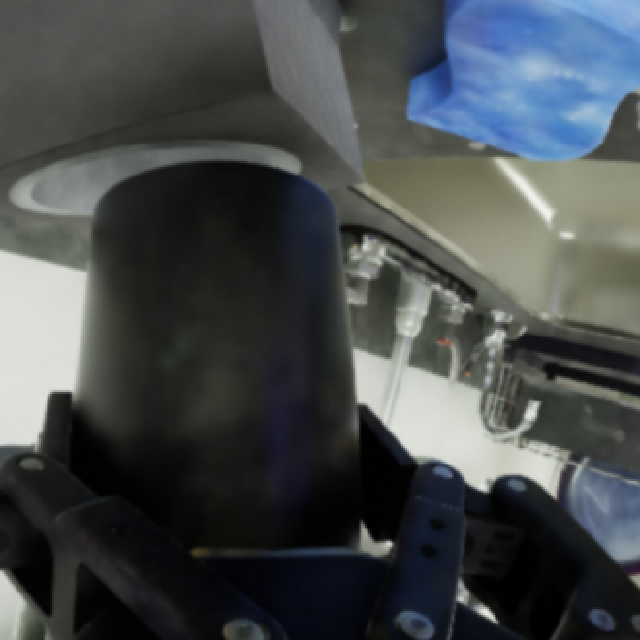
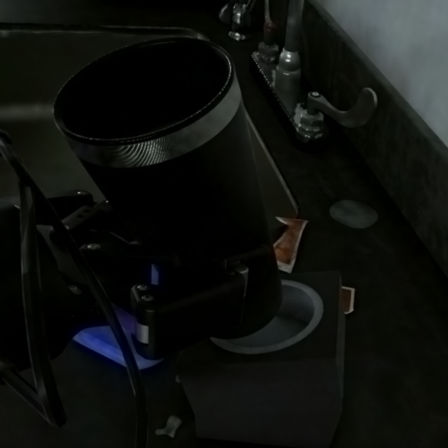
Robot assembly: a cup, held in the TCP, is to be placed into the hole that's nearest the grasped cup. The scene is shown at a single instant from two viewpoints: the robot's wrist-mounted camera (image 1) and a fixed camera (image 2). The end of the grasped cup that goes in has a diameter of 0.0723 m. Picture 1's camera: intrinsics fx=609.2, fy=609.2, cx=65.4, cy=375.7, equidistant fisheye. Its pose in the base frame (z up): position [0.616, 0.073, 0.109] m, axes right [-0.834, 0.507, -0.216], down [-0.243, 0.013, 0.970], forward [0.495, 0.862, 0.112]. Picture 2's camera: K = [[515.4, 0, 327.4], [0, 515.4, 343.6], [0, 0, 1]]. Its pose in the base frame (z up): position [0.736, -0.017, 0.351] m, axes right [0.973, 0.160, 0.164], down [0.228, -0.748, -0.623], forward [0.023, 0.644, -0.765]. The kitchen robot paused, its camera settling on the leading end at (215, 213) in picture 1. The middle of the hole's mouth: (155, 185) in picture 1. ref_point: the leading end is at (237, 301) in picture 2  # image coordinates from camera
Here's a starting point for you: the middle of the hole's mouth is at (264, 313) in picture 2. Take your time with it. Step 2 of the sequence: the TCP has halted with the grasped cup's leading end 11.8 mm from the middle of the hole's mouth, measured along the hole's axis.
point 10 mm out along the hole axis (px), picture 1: (159, 217)
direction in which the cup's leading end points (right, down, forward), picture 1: [0.05, -0.99, 0.14]
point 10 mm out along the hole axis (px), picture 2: (261, 302)
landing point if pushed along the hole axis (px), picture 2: (240, 314)
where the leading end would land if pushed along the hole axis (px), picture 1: (209, 173)
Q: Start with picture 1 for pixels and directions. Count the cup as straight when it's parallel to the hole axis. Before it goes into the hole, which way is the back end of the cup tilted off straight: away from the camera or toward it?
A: The back end is tilted 14° toward the camera.
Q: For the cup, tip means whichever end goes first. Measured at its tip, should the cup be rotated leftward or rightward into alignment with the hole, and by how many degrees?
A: Leftward, 6°
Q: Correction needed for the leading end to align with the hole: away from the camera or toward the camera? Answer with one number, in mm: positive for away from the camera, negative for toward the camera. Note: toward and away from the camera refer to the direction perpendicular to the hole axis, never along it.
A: +7.3
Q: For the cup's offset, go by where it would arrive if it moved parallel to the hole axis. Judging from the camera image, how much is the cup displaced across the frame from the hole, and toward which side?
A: 16.3 mm toward the right
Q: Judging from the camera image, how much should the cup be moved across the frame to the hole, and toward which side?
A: 16.3 mm toward the left
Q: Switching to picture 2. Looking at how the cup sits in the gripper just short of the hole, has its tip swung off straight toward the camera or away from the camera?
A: Its tip has swung 14° away from the camera.
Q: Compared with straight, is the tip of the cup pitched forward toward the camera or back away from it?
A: The tip is pitched back away from the camera.
